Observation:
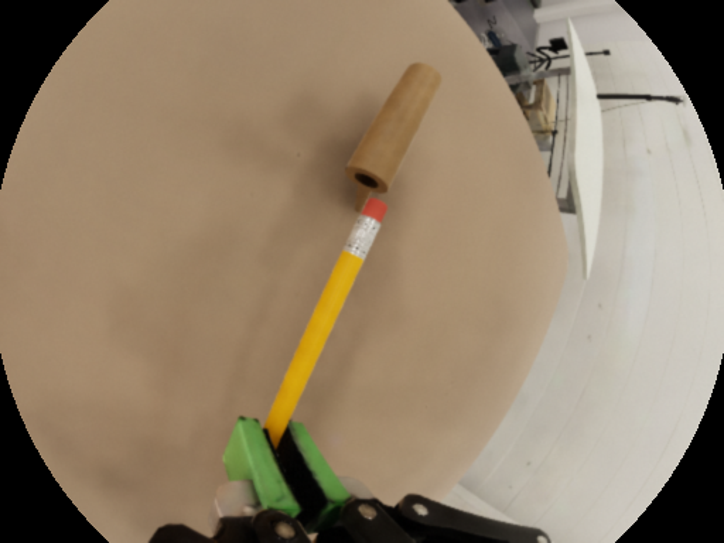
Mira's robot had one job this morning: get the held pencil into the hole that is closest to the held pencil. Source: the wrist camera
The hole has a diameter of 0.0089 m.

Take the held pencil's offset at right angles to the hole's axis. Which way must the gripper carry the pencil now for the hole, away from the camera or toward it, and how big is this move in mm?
Away from the camera, 3.7 mm.
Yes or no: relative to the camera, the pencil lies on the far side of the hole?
No
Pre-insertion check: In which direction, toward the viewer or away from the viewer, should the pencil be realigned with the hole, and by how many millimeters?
Away from the viewer, 3.7 mm
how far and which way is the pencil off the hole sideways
6.7 mm right
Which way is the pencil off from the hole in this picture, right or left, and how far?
Right, 6.7 mm
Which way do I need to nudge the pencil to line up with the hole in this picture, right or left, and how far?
Left, 6.7 mm
